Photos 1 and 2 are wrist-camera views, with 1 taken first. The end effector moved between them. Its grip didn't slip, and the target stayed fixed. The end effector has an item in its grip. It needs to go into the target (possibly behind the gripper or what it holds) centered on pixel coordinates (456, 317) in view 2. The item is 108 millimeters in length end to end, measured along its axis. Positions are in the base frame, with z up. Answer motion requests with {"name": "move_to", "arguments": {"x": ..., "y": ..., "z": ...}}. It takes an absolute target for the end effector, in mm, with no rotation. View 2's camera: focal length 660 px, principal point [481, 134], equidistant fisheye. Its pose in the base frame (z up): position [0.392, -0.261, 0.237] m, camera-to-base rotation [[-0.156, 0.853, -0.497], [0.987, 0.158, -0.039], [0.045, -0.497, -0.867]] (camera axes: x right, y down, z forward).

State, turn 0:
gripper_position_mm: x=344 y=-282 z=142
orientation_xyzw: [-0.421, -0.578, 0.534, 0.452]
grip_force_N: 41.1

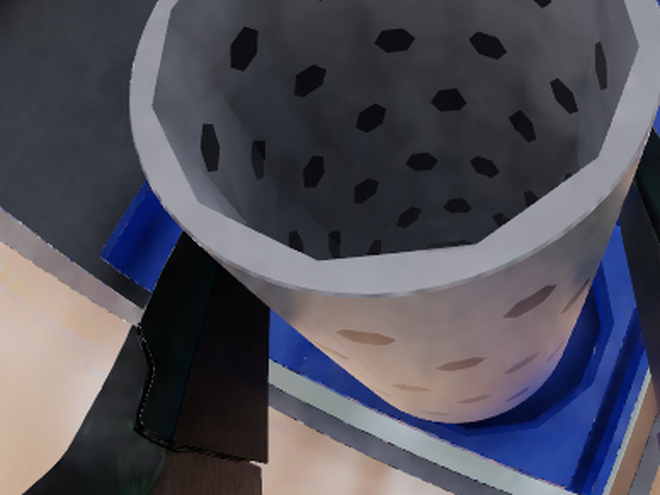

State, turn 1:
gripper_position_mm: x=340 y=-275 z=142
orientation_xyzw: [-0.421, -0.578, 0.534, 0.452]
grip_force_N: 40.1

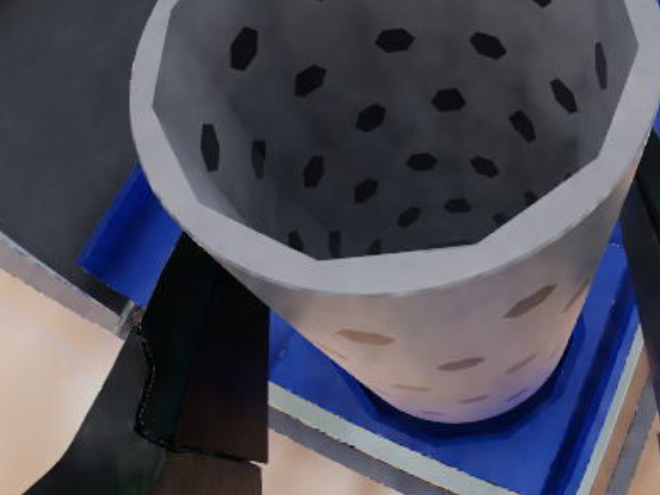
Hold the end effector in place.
{"name": "move_to", "arguments": {"x": 340, "y": -275, "z": 142}}

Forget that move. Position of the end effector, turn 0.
x=344 y=-282 z=142
